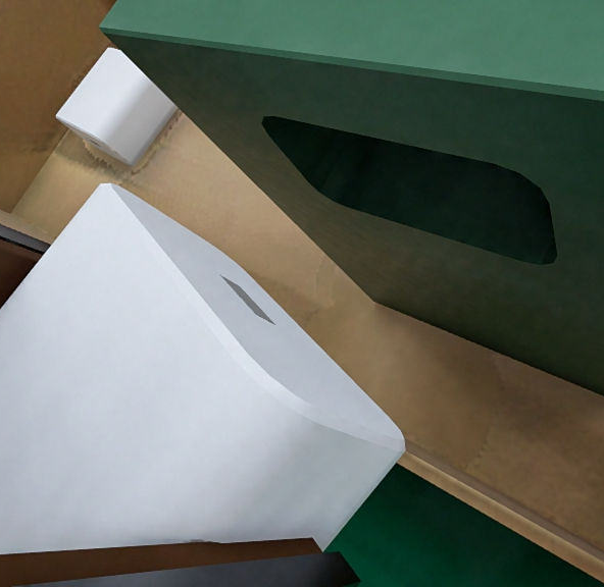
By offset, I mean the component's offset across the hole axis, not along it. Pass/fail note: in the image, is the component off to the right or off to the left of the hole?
Off to the left

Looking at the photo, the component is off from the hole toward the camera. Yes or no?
Yes

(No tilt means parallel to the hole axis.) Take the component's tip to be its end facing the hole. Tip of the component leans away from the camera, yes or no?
No

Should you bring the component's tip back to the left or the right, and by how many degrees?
The left, 10°

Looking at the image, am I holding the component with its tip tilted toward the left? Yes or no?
No

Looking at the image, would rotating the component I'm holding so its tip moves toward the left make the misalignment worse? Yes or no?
No
